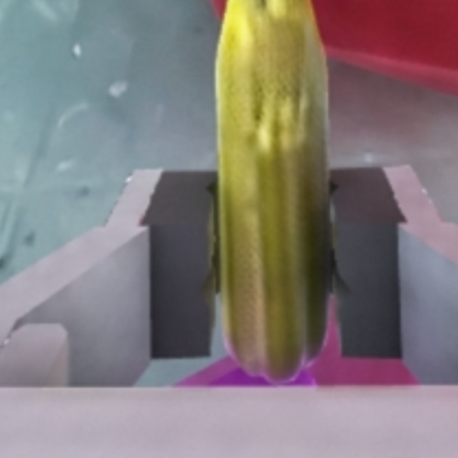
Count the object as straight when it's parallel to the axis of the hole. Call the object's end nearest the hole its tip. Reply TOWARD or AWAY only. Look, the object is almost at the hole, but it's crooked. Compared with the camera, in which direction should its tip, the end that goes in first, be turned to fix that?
TOWARD
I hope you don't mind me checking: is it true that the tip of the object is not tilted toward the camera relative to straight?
Yes
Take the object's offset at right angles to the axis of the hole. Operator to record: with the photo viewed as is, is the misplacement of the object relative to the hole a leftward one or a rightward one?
Rightward
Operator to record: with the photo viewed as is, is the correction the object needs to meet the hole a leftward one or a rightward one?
Leftward
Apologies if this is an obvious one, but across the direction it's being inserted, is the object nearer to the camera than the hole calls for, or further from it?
nearer
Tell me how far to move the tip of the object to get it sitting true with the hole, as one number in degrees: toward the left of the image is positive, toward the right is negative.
-4°
